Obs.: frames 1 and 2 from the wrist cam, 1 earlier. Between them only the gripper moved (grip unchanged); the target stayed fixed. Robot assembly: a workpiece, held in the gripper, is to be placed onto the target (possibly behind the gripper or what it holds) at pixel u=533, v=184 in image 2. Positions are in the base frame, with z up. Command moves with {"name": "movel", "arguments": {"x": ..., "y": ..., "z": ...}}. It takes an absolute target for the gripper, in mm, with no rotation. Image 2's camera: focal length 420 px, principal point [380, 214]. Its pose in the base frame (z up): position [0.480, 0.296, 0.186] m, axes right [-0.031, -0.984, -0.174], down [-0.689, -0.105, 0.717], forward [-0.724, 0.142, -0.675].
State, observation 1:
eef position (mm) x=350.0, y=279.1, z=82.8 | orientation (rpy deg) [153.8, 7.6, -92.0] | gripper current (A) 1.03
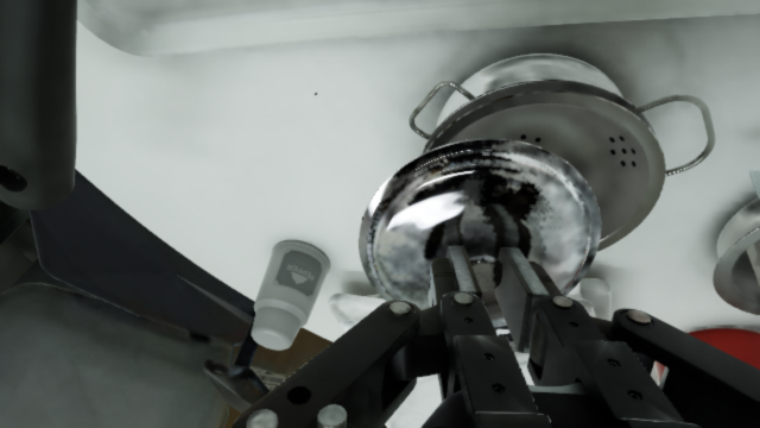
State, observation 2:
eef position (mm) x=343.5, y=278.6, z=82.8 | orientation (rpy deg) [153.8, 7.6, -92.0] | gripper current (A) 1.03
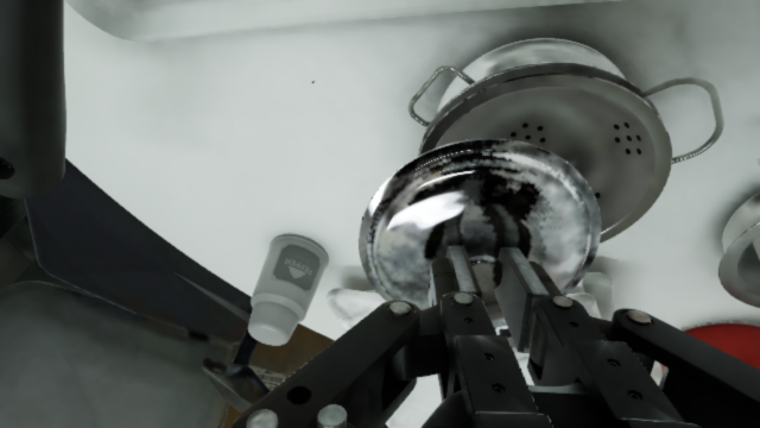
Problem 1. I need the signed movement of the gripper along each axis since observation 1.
x=-6.5, y=-0.5, z=0.0
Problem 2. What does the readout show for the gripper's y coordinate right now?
278.6
